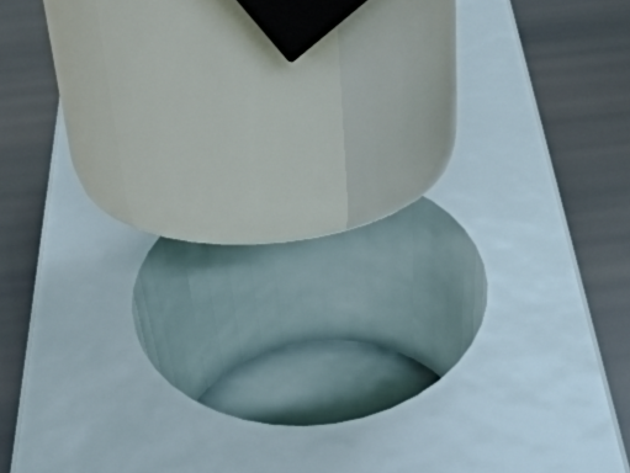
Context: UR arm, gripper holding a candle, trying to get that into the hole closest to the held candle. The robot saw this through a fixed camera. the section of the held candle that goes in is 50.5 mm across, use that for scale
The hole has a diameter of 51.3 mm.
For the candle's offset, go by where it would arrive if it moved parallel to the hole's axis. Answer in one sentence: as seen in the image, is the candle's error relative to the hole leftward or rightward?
Its error is leftward.
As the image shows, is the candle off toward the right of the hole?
No
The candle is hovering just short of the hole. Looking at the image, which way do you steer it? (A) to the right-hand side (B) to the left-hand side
A
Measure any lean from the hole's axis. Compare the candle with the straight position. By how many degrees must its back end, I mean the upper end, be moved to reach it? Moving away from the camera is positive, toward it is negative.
-16°
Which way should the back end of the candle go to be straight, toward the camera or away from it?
Toward the camera, by 16°.
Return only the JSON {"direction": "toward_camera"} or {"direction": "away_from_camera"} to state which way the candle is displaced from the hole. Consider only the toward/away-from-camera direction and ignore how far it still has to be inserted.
{"direction": "away_from_camera"}
